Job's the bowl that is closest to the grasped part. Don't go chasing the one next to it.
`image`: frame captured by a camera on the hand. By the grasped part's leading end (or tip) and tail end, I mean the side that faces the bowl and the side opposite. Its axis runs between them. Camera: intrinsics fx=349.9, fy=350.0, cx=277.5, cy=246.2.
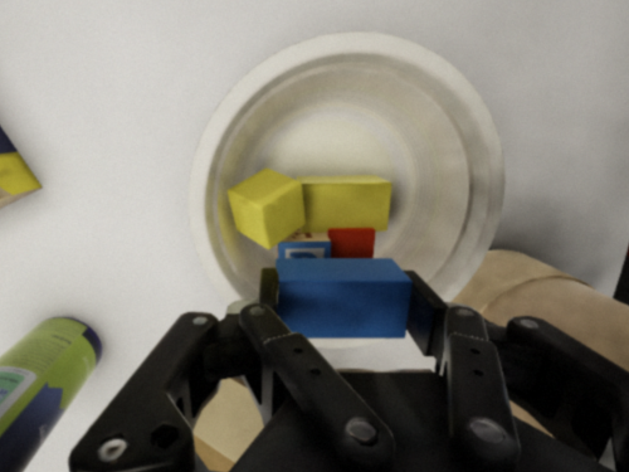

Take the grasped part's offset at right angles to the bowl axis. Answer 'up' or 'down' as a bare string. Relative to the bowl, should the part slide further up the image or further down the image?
up
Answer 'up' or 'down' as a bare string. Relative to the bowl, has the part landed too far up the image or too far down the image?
down
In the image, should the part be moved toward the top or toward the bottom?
Top
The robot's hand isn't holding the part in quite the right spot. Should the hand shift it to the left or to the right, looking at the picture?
It should shift it to the right.
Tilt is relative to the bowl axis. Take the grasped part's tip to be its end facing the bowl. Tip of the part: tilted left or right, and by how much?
Right by 3°
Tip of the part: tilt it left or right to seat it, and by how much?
Left by 3°
